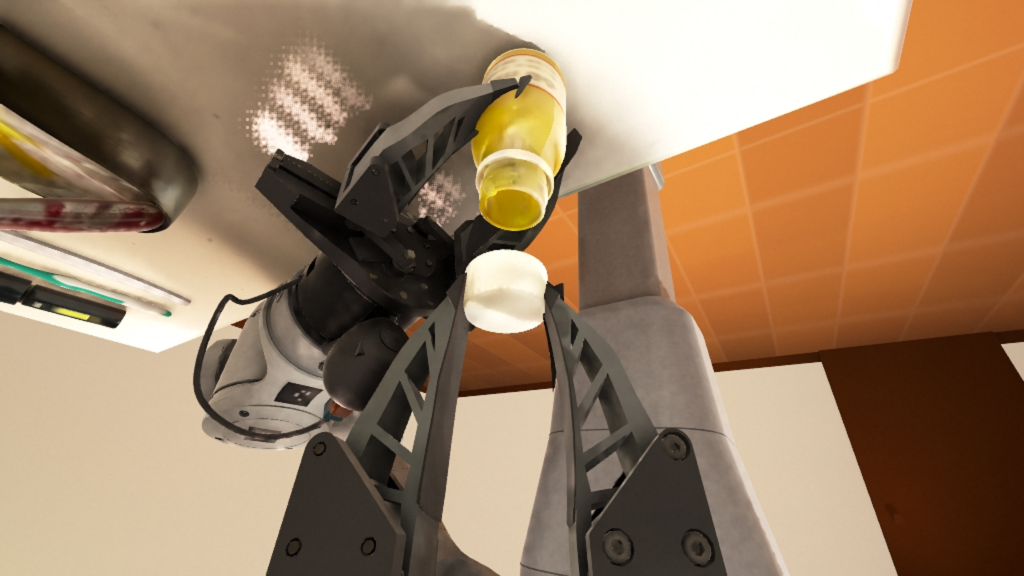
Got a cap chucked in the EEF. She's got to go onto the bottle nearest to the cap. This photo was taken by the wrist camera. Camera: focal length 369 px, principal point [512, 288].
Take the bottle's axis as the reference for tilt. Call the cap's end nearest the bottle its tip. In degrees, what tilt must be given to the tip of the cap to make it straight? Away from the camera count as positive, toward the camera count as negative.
-7°

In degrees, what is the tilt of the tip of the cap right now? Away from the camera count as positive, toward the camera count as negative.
+7°

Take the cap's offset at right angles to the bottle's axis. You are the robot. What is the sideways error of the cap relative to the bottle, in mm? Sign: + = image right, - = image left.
+1.1 mm

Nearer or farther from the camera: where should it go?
nearer

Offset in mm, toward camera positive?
-11.1 mm

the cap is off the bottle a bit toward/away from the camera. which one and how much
away, 11.1 mm

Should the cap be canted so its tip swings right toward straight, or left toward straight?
Right

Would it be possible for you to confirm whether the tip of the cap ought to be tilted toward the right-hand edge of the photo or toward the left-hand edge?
It ought to be tilted toward the right-hand edge.

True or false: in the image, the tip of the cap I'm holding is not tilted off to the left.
False
